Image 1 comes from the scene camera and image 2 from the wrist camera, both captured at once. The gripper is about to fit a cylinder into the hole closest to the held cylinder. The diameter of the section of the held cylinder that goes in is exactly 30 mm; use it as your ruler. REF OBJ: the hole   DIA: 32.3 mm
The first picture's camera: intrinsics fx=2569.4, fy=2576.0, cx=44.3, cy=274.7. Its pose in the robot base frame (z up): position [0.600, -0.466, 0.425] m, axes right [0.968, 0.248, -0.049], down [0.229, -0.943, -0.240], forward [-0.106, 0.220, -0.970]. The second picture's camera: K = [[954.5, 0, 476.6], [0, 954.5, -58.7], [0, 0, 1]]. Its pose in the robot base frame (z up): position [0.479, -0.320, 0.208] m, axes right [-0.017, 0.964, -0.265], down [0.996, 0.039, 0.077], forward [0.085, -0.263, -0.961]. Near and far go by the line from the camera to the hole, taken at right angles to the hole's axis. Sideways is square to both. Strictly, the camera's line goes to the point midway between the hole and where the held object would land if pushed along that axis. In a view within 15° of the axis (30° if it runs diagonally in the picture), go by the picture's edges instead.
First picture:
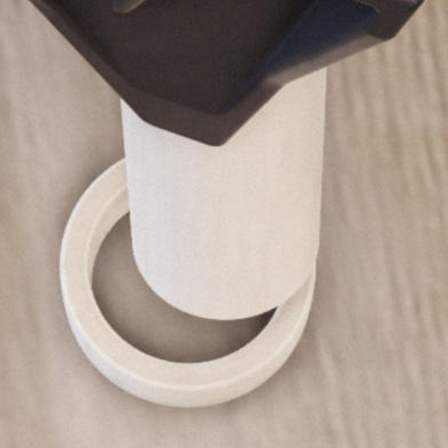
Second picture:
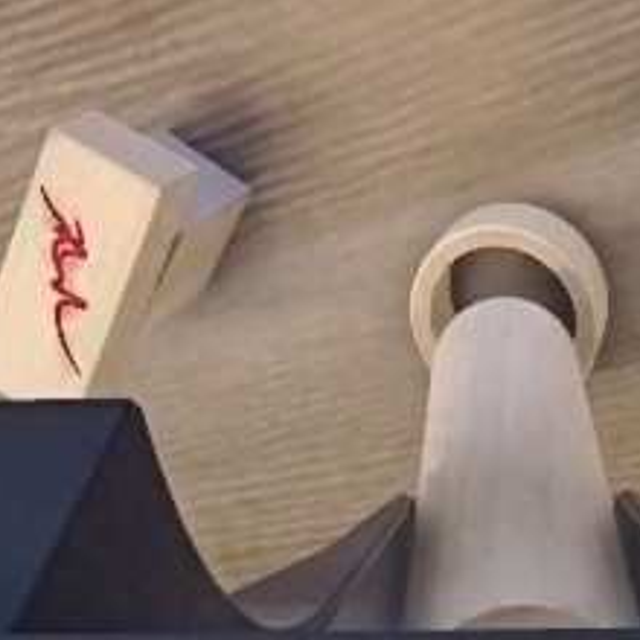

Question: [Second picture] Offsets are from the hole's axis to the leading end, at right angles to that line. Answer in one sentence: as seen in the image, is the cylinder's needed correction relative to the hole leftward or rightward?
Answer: Its needed correction is leftward.
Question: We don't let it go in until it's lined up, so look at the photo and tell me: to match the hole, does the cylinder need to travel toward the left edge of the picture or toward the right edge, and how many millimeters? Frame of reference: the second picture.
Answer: Toward the left edge, 5 mm
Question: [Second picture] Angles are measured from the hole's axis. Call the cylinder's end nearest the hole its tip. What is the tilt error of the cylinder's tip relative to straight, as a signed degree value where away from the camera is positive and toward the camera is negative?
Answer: +11°
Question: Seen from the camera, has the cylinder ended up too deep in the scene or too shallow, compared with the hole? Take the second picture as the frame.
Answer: Too deep
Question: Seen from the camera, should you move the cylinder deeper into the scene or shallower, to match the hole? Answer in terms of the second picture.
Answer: Shallower
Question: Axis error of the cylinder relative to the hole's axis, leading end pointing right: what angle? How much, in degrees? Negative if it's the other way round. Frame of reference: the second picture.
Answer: -12
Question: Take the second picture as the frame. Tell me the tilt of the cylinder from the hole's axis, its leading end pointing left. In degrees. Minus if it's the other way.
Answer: +12
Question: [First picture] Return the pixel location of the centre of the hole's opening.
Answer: (187, 264)
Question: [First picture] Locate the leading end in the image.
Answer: (225, 238)
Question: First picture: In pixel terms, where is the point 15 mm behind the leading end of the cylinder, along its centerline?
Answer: (224, 189)
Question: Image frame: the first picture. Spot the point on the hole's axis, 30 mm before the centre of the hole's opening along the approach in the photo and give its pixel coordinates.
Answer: (187, 216)
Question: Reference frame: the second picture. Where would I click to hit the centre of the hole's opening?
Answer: (501, 321)
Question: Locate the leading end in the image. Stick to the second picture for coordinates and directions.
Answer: (505, 370)
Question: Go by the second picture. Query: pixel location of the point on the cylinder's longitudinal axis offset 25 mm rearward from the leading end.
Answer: (508, 432)
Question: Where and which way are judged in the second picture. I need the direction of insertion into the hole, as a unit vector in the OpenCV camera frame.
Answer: [0.26, -0.08, 0.96]
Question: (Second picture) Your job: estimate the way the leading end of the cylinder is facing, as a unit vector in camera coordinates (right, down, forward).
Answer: [0.00, 0.00, 1.00]
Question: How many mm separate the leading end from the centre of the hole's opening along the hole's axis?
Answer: 9 mm
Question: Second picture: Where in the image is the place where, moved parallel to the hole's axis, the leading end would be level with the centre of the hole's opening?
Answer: (515, 347)
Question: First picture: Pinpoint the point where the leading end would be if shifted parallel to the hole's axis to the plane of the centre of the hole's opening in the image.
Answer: (224, 252)
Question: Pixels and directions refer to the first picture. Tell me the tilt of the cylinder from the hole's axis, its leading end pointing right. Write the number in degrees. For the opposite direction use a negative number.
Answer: +1
